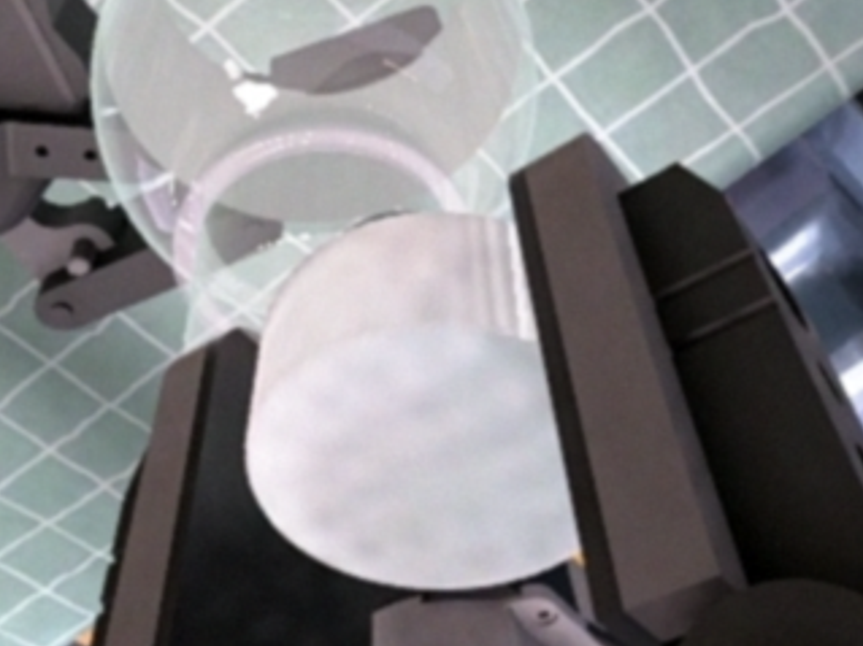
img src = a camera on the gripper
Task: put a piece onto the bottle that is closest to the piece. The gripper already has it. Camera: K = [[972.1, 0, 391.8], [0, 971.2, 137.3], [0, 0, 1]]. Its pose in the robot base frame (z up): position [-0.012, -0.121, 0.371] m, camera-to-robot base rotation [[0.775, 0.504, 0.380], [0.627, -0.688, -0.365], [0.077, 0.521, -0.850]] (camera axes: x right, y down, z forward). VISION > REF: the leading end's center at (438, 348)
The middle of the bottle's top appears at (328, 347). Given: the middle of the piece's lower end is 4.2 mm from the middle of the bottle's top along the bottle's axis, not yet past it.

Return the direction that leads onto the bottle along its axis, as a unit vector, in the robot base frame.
[0.00, 0.00, -1.00]
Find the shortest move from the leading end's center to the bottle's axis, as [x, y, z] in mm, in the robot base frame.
[-5.4, -8.5, 0.0]
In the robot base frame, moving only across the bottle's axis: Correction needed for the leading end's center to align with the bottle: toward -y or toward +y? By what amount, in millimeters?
8.5 mm -y
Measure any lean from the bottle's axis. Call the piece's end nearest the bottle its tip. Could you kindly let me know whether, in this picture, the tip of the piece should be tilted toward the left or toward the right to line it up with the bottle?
The tip should be tilted toward the left.
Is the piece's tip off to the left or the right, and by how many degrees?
The right, 5°
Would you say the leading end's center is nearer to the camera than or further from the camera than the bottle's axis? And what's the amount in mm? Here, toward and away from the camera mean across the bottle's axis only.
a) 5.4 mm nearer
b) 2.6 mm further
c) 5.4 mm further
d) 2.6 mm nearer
d
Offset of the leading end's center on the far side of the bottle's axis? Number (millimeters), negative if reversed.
-2.6
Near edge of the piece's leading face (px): (430, 208)
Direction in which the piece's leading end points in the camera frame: [0.02, -0.55, 0.84]
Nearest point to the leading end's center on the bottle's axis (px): (329, 380)
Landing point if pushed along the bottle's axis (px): (432, 315)
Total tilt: 6°
